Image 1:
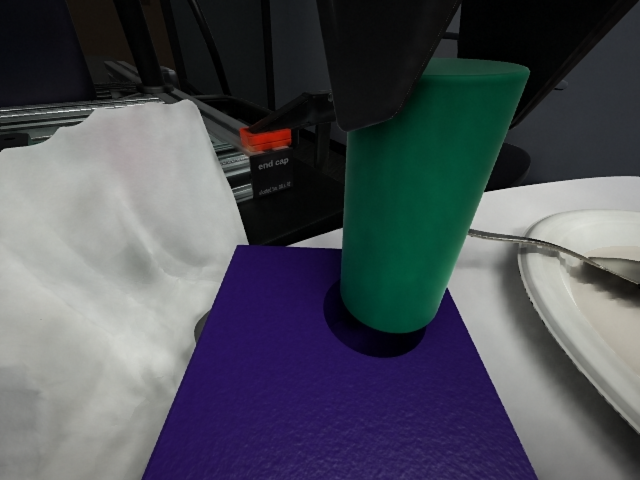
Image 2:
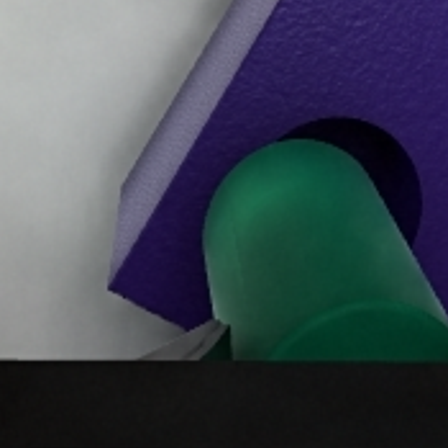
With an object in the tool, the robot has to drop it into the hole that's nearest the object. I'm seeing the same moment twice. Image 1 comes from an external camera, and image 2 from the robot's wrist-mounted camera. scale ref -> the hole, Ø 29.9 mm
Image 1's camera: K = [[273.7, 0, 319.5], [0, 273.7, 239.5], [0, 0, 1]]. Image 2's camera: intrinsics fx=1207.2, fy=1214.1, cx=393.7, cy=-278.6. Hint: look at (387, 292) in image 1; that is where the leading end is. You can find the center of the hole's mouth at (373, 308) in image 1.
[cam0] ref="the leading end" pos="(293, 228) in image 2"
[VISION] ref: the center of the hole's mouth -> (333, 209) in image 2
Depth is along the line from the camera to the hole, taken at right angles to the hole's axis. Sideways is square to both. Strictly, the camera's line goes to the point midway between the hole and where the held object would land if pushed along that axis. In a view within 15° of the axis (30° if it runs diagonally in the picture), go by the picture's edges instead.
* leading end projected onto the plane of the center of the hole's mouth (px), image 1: (386, 295)
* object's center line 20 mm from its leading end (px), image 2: (311, 283)
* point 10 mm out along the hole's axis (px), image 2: (341, 232)

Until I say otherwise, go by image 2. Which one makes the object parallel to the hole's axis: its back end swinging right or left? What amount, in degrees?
2.1° left

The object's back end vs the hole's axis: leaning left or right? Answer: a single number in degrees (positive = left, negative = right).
-2.1
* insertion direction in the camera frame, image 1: [-0.04, 0.79, 0.61]
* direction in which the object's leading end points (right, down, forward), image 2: [-0.22, 0.01, 0.98]

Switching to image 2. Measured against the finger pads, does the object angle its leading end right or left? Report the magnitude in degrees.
11.5° left
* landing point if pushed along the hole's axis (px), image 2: (292, 224)

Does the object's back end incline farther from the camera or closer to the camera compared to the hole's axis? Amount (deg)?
2.2° farther
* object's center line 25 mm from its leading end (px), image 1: (401, 224)

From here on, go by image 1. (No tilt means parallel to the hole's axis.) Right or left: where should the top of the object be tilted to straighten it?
right

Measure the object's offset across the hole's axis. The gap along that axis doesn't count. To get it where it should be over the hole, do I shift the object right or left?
left
